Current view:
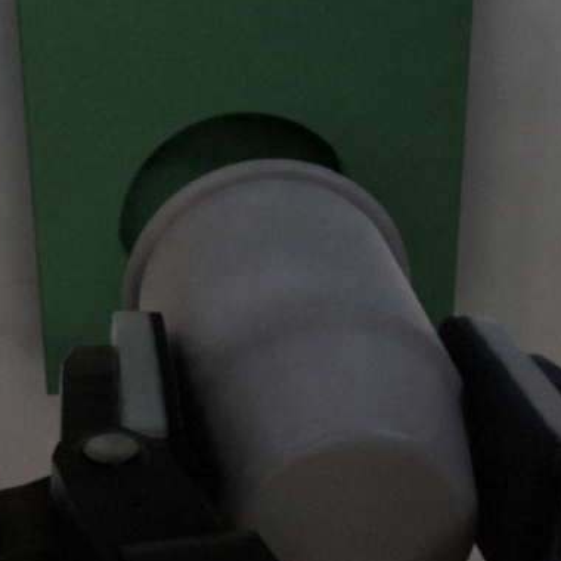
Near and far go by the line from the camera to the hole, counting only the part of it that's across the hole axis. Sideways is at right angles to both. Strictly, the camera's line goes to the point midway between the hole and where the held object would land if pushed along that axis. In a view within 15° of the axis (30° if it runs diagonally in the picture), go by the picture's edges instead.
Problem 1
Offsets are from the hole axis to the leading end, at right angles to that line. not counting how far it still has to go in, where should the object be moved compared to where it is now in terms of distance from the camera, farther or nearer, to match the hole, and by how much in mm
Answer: farther, 7.4 mm
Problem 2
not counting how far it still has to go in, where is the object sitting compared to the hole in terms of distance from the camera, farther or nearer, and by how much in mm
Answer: nearer, 7.4 mm
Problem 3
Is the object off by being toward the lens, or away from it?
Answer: Toward the lens, 7.4 mm.
